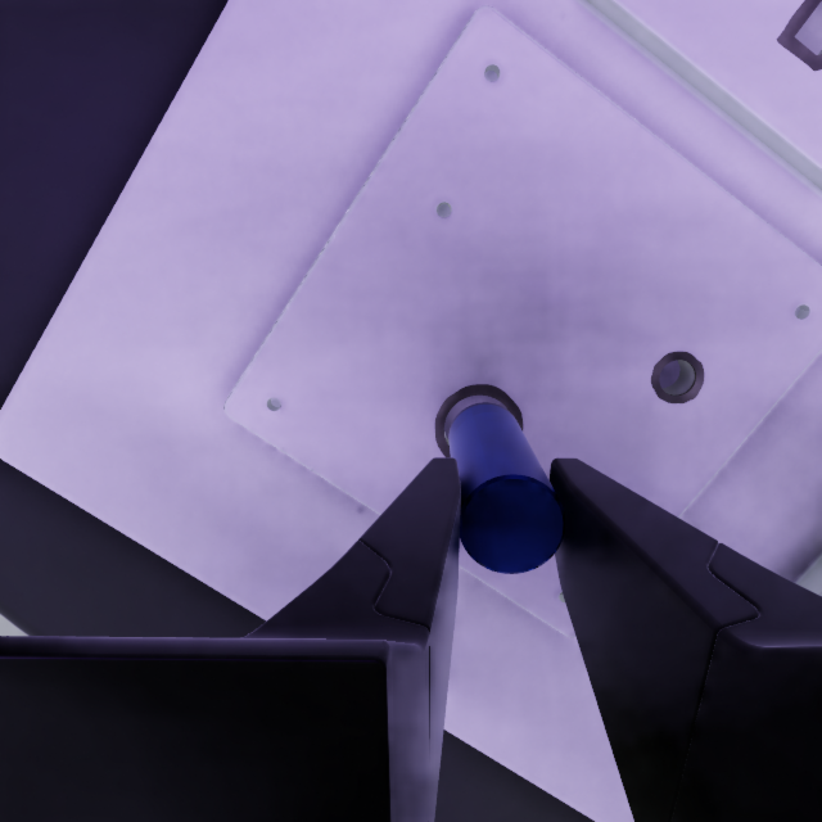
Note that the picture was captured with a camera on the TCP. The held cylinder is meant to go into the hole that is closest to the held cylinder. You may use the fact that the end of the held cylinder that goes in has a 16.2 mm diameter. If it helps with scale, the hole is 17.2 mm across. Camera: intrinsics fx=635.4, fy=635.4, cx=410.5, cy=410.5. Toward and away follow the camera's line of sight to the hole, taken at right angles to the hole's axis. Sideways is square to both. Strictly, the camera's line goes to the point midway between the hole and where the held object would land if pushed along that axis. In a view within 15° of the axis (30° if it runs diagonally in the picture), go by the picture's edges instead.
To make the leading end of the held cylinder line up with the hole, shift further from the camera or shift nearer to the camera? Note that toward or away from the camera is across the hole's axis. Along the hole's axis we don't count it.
Further
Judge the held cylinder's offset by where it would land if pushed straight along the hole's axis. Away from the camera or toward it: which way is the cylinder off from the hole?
toward
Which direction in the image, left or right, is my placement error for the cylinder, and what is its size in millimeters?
Right, 0.6 mm
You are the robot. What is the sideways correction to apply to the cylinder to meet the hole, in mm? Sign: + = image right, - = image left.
-0.6 mm
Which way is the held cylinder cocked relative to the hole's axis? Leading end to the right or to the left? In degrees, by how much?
Right, 1.0°
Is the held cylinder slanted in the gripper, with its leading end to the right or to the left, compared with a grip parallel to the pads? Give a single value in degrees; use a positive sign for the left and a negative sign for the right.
-0.6
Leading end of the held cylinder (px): (484, 436)
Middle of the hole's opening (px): (478, 429)
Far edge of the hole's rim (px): (490, 460)
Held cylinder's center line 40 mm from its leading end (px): (504, 501)
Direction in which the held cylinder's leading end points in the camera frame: [0.03, -0.23, 0.97]
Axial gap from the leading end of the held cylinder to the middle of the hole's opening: 12.7 mm
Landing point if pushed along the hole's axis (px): (479, 422)
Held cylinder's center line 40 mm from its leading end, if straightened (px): (508, 501)
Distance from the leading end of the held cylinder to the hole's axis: 1.6 mm
